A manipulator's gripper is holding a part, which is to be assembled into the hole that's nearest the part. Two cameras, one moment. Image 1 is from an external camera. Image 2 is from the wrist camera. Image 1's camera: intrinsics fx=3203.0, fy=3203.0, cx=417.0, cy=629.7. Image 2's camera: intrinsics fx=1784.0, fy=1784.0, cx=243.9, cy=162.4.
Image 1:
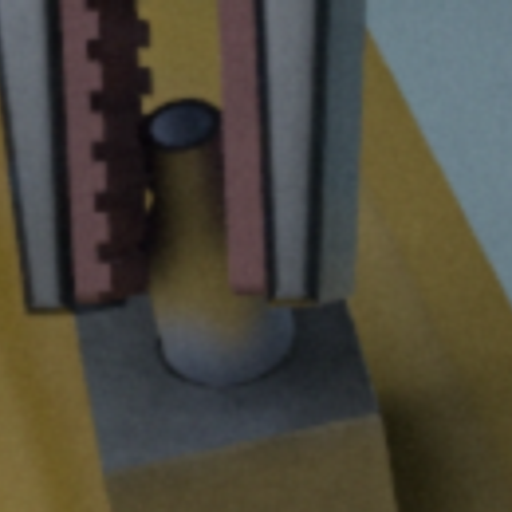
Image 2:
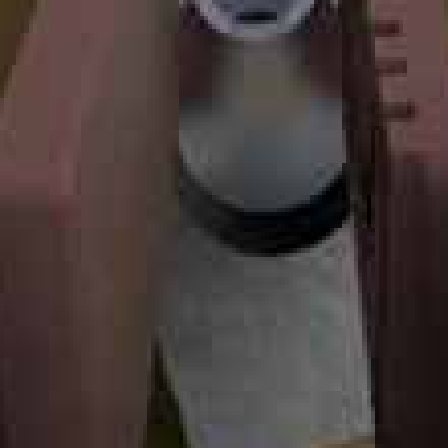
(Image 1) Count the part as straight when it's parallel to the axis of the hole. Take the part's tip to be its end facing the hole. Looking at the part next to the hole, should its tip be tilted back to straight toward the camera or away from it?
Its tip should be tilted back toward the camera.
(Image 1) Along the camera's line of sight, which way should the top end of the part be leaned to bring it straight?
Away from the camera
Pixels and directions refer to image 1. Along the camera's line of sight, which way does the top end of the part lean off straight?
Toward the camera
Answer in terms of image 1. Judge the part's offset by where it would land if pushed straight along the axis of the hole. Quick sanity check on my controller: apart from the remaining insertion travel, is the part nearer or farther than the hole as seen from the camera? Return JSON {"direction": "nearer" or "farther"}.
{"direction": "nearer"}
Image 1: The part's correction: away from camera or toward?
Away from the camera.
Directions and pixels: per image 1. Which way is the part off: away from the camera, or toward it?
toward
